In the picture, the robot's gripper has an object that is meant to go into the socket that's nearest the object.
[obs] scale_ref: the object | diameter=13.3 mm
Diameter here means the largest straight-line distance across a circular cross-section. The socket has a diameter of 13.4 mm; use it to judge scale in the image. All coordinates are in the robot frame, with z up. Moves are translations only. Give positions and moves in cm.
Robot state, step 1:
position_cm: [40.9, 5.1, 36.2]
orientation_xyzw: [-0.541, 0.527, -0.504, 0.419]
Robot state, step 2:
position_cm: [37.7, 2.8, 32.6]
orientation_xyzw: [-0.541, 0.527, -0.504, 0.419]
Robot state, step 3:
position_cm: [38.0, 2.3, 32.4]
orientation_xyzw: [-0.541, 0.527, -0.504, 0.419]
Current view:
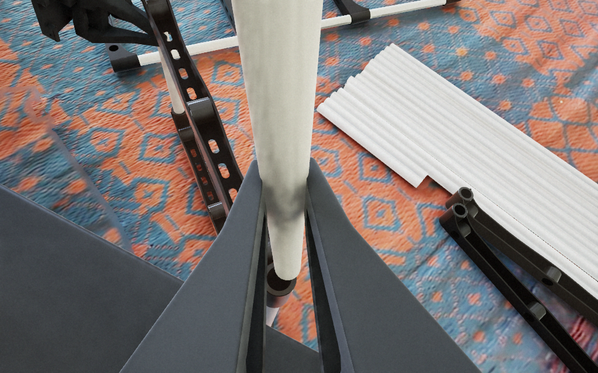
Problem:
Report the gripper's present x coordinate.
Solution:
38.0 cm
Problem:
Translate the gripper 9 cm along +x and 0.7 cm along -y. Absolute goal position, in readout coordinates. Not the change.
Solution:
[47.0, 1.6, 32.4]
